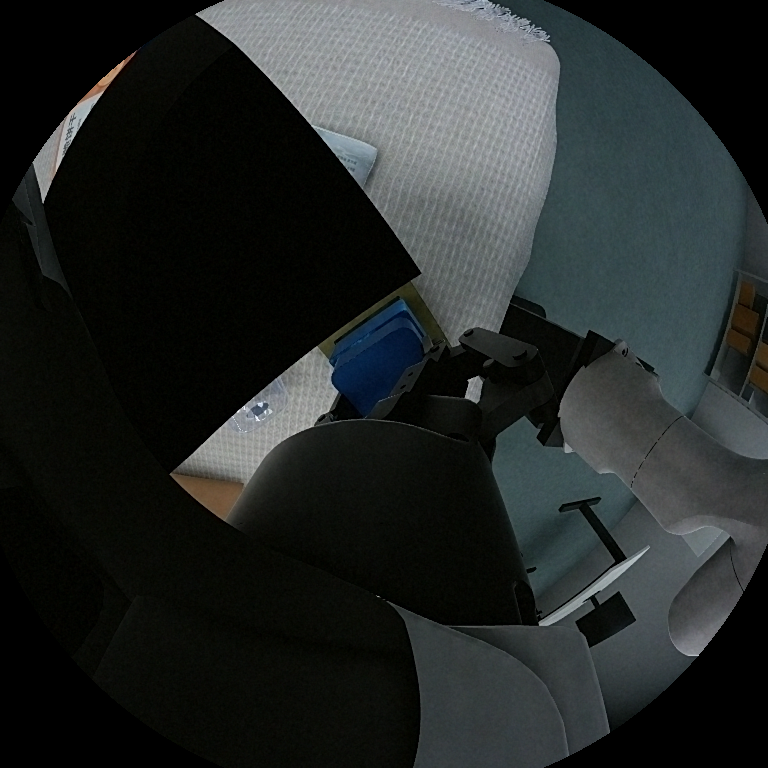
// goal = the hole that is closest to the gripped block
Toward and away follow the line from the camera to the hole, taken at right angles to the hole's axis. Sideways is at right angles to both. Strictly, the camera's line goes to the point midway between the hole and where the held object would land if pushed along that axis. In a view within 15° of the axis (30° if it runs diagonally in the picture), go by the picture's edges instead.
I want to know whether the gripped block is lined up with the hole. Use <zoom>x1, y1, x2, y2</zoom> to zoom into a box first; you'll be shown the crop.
<zoom>290, 230, 500, 440</zoom>
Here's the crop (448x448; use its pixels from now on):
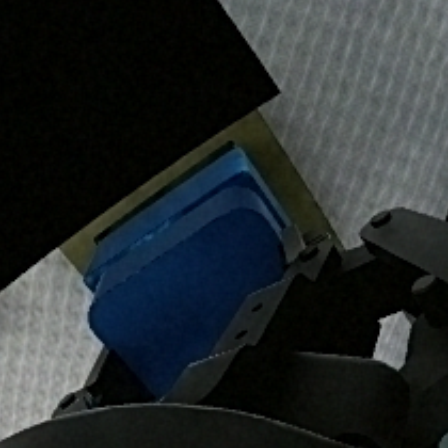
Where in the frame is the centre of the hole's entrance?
(208, 252)
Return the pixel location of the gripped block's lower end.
(215, 261)
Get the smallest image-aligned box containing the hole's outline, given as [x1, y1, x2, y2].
[91, 139, 316, 354]
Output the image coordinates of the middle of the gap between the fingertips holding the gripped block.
(215, 311)
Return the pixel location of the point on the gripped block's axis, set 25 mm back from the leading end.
(217, 288)
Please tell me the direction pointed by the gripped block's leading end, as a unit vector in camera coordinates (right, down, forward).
[0.00, -0.47, 0.88]
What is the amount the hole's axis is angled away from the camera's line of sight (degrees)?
22
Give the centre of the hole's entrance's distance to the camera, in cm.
24.3 cm
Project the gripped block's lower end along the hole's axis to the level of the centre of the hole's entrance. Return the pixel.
(210, 251)
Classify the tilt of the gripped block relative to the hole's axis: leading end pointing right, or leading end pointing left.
Right
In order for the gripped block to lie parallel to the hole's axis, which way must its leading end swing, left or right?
Left
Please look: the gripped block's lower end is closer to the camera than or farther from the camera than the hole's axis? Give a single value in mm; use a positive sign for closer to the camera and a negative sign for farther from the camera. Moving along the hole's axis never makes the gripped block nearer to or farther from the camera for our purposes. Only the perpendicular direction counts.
0.0
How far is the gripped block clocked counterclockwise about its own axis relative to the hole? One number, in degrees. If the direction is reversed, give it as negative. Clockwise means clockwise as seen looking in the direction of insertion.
1
